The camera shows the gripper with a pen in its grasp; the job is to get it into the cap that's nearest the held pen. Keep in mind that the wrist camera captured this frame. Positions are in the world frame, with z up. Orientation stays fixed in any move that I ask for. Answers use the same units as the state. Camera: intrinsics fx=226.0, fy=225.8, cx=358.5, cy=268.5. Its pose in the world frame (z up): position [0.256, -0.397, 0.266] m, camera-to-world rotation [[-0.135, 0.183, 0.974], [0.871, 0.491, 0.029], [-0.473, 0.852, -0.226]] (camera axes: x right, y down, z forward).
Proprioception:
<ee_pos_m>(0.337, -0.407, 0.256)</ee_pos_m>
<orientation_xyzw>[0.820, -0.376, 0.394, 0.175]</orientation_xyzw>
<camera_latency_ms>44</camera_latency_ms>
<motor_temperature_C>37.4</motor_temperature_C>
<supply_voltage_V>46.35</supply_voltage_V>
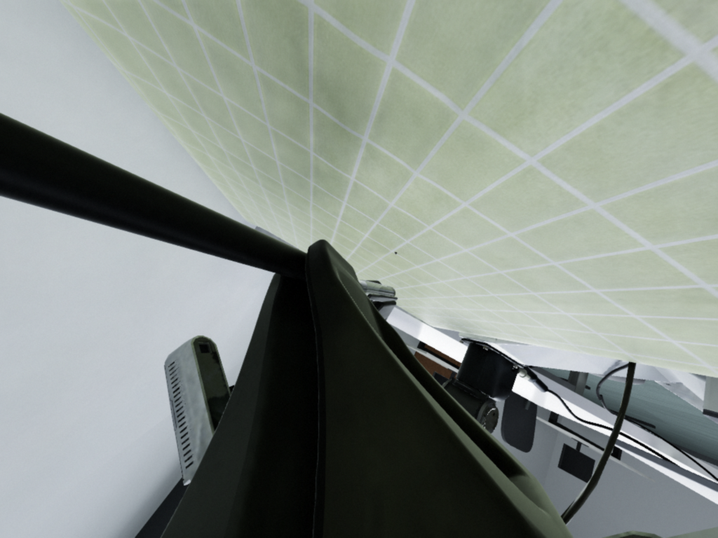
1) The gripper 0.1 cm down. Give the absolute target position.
(0.337, -0.407, 0.255)

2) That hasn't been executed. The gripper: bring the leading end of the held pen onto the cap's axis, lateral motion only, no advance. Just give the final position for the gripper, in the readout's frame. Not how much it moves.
(0.338, -0.408, 0.256)
